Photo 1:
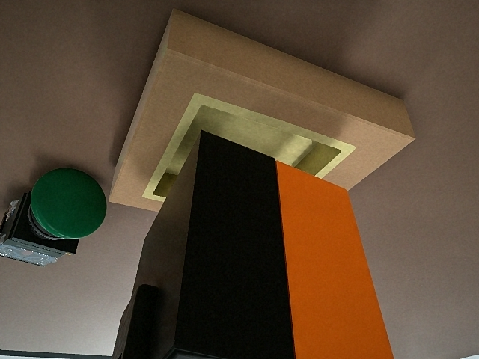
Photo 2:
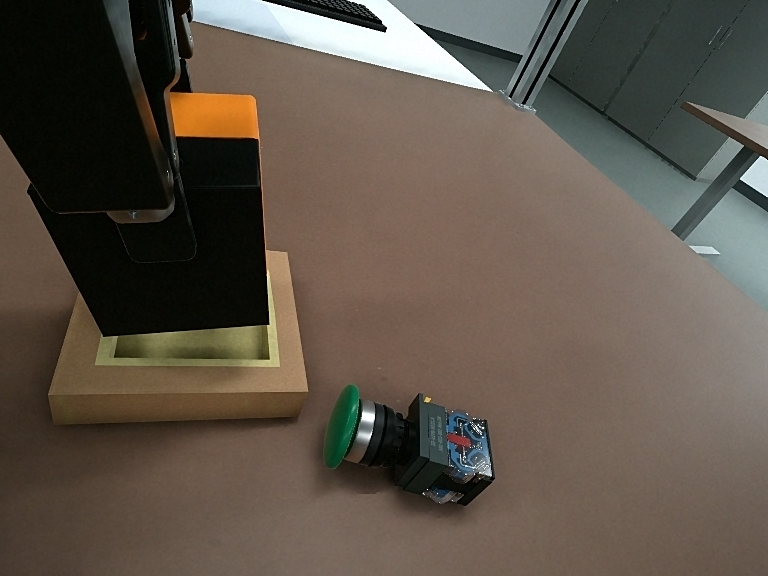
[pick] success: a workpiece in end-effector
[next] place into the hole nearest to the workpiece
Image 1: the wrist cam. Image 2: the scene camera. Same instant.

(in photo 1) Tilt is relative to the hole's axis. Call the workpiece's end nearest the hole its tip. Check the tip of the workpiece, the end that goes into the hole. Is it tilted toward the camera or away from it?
Away from it
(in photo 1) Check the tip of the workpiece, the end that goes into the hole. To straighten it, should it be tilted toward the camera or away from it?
Toward the camera
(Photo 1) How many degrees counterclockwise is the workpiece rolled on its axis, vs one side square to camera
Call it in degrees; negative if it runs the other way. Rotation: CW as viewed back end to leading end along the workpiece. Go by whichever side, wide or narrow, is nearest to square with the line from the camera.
-26
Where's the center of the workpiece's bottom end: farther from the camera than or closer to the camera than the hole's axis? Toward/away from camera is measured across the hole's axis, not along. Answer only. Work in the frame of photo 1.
closer
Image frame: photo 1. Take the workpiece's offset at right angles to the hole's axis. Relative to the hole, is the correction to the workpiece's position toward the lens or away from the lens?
Away from the lens
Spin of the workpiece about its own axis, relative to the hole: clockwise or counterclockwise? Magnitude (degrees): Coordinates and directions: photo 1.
1 deg clockwise
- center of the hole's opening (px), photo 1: (240, 174)
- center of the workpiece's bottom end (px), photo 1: (239, 213)
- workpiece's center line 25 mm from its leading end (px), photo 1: (238, 262)
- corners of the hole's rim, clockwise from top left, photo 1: (201, 103), (343, 149), (265, 220), (152, 194)
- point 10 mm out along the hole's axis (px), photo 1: (240, 192)
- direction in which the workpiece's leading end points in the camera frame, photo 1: [0.00, -0.68, 0.73]
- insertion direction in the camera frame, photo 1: [0.00, -0.83, 0.56]
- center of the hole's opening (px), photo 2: (196, 309)
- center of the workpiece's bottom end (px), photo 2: (193, 278)
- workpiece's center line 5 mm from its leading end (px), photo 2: (192, 271)
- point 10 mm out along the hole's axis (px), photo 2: (198, 295)
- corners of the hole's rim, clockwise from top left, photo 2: (127, 262), (262, 273), (270, 359), (107, 357)
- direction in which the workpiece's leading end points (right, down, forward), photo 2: [-0.15, 0.65, 0.75]
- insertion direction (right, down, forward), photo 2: [-0.32, 0.72, 0.61]
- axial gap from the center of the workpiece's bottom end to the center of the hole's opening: 23.2 mm
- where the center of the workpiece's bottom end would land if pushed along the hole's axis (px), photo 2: (190, 311)
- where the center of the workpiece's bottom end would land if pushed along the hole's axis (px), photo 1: (239, 169)
